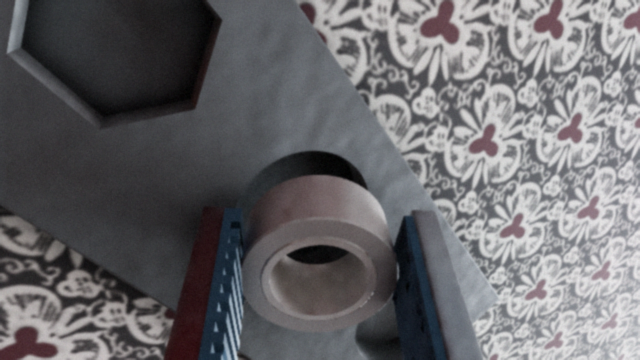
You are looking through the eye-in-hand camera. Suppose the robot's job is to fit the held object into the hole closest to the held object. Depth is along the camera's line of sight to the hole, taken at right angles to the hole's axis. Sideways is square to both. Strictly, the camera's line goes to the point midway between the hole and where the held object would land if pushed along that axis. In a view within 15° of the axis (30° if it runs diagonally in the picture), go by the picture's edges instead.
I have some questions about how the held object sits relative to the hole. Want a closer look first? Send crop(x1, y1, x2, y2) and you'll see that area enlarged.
crop(130, 90, 400, 360)
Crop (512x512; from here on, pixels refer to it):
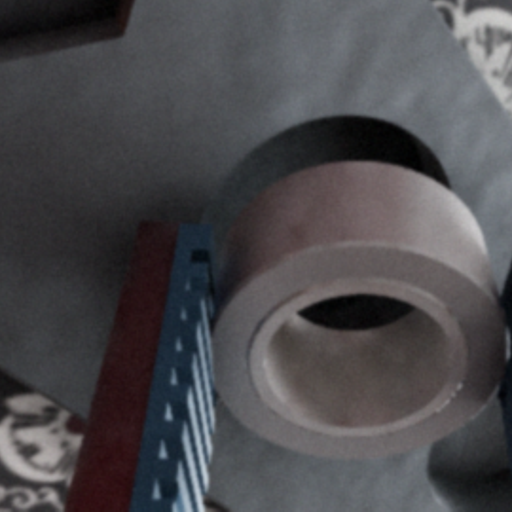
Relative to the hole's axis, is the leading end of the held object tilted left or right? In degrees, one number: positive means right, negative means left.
+20
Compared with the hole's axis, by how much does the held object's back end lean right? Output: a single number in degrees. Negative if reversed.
-20
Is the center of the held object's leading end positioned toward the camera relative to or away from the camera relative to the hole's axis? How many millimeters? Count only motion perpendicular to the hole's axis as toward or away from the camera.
0.3 mm away
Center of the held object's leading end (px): [354, 271]
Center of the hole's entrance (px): [331, 244]
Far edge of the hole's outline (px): [391, 329]
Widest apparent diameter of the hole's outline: 276 px
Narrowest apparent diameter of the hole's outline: 225 px
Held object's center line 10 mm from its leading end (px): [356, 317]
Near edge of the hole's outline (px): [260, 143]
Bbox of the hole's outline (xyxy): [193, 115, 453, 359]
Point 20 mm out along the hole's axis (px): [380, 313]
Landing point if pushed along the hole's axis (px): [335, 244]
